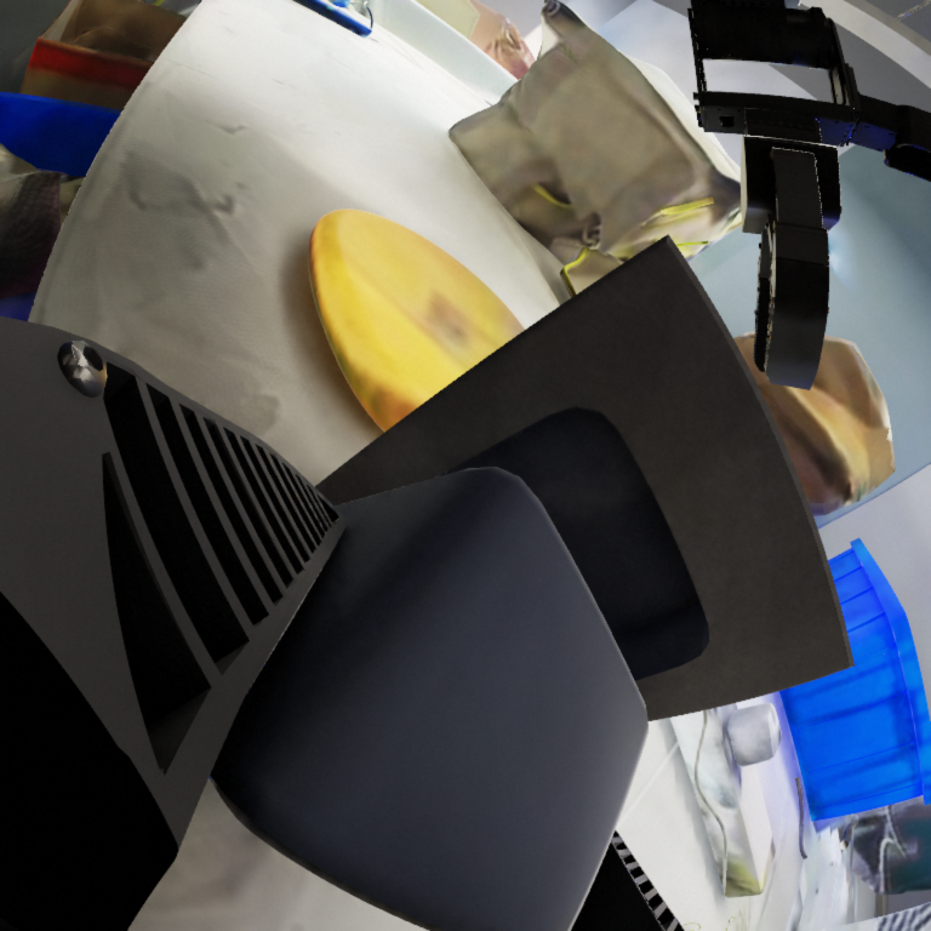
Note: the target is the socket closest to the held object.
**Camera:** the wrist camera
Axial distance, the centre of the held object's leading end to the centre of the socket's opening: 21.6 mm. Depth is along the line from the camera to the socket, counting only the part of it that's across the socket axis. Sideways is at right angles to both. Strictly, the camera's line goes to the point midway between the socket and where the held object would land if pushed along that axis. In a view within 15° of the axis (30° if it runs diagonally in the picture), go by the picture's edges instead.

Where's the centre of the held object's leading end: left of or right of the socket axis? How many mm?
Left, 6.0 mm
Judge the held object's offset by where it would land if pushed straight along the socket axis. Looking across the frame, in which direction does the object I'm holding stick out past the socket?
To the left.
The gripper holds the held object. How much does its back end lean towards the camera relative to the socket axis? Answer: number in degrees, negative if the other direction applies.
-14
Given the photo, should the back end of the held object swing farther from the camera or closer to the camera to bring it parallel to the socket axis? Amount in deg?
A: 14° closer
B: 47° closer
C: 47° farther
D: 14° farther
A
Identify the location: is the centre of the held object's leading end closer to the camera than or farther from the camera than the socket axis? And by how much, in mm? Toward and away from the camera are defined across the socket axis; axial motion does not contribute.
Closer, 0.2 mm
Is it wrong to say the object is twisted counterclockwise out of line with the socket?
Yes
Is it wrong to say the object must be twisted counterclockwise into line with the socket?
No
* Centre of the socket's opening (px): [550, 582]
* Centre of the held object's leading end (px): [482, 624]
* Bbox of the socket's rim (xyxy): [400, 409, 708, 702]
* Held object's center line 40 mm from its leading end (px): [348, 807]
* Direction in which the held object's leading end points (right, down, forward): [0.51, -0.53, 0.68]
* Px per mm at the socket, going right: 4.6
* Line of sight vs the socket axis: 38°
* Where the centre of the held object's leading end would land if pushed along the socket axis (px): [528, 566]
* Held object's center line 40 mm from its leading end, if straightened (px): [340, 788]
